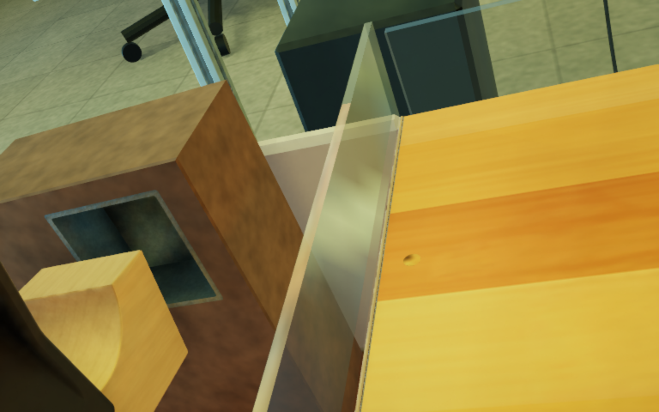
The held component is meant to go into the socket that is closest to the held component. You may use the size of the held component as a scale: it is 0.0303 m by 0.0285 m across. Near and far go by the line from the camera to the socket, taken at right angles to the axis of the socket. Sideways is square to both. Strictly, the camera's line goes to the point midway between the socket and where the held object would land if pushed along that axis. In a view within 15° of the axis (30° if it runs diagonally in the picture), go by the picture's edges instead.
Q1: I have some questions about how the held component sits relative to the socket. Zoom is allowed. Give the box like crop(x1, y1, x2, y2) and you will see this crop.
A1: crop(0, 92, 320, 412)
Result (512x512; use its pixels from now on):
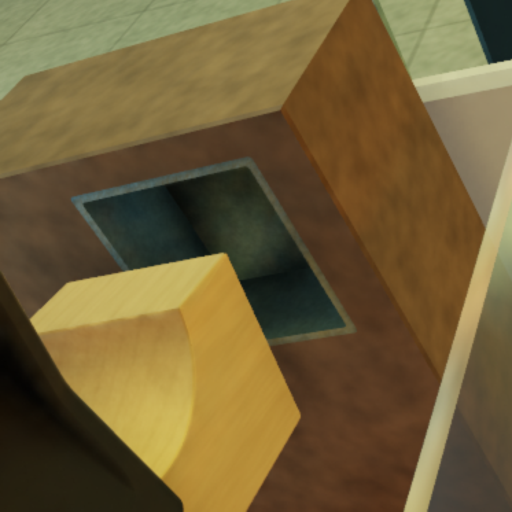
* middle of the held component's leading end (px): (186, 349)
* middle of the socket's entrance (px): (216, 266)
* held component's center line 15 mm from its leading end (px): (138, 409)
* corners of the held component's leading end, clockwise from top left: (66, 281), (226, 250), (303, 416), (149, 437)
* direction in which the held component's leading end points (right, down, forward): [0.19, -0.45, 0.88]
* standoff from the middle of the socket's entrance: 15 mm
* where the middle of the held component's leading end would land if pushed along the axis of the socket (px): (222, 285)
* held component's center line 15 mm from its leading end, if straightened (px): (142, 423)
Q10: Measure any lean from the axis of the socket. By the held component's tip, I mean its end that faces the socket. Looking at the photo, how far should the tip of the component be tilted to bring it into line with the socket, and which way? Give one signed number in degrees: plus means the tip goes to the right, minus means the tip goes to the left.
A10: -6°
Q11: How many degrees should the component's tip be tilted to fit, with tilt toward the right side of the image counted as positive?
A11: -6°
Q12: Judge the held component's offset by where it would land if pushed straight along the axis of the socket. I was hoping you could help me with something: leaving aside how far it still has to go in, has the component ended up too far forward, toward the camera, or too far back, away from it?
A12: back
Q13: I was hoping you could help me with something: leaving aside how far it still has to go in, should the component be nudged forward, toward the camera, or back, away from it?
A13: forward
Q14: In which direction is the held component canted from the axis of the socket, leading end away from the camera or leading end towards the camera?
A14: away
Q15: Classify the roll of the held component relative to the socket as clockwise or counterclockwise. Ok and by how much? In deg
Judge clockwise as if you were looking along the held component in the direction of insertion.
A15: 2 degrees clockwise
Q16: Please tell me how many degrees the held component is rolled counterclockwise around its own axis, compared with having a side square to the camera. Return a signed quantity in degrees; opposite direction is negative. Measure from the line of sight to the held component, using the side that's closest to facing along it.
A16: -35
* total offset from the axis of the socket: 4 mm
